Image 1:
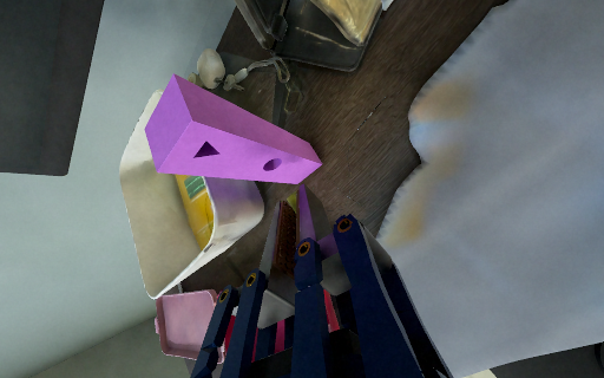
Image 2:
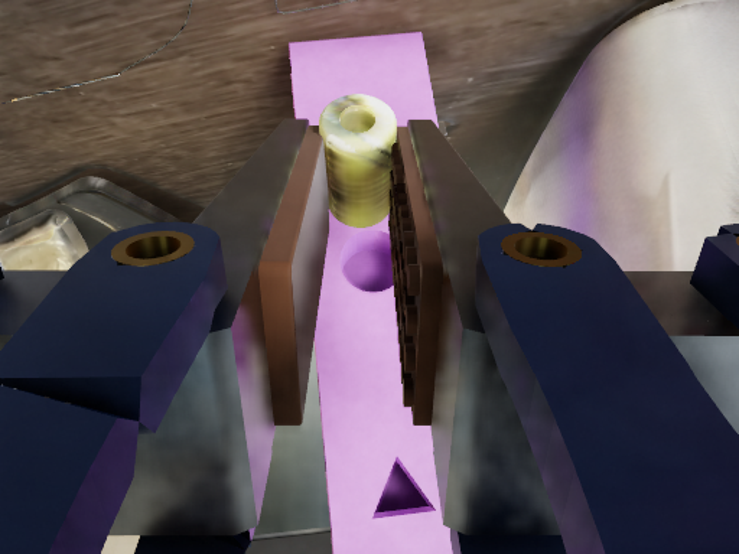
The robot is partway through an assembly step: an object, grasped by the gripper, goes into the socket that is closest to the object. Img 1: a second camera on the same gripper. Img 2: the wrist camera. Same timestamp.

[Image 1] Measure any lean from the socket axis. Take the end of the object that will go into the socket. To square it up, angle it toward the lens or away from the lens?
Away from the lens
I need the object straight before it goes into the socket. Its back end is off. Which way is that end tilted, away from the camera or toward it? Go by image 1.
Away from the camera.
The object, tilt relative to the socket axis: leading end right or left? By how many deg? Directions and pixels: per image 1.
Left, 5°
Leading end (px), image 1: (293, 193)
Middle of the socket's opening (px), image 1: (272, 164)
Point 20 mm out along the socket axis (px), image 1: (283, 185)
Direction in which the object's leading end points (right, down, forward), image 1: [-0.55, -0.82, 0.12]
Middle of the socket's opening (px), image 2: (372, 260)
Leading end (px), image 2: (360, 203)
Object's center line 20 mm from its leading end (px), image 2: (358, 131)
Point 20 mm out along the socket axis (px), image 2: (374, 228)
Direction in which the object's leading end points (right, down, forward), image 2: [0.00, 0.49, 0.87]
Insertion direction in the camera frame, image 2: [-0.02, 0.31, 0.95]
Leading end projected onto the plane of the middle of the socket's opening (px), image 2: (360, 254)
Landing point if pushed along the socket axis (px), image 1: (276, 163)
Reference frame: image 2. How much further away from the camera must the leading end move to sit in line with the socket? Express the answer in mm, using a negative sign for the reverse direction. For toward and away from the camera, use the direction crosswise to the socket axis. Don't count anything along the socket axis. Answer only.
-1
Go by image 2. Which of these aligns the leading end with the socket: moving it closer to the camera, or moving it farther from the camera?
Closer
